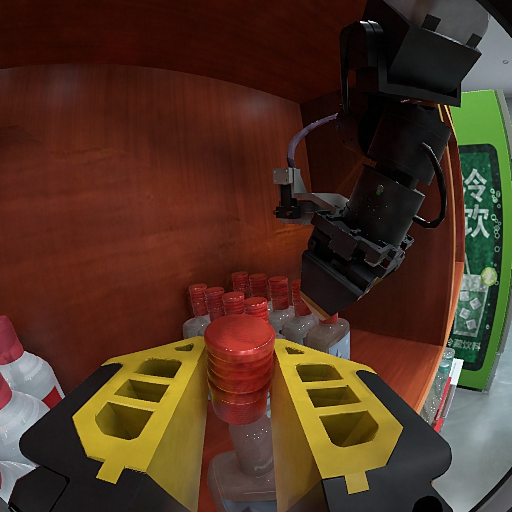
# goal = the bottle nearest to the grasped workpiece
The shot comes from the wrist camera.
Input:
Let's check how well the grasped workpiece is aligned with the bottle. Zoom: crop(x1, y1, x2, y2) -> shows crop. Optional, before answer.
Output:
crop(90, 300, 290, 500)
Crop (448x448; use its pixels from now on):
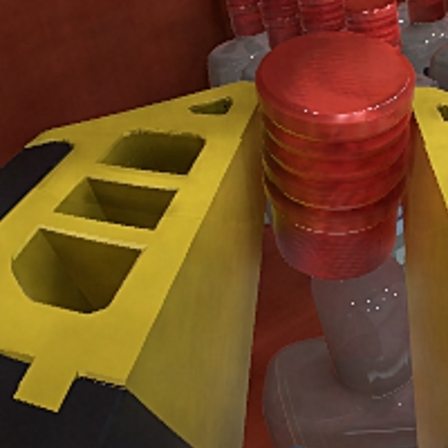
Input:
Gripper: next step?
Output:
Swing the grasped workpiece's back end 7° left and 9° farther from the camera, pivoting on its leading end. Move the grasped workpiece 2 mm right and 4 mm farther from the camera. Then push it straight on.
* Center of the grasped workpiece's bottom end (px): [335, 235]
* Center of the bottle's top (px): [357, 279]
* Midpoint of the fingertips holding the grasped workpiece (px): [336, 109]
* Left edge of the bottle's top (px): [310, 287]
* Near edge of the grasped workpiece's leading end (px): [343, 282]
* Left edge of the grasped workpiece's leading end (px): [275, 240]
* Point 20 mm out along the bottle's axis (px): [342, 206]
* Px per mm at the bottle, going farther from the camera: 3.5
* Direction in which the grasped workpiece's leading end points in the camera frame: [-0.03, 0.95, 0.30]
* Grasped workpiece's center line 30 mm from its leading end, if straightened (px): [307, 90]
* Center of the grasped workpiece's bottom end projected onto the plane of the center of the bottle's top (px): [348, 296]
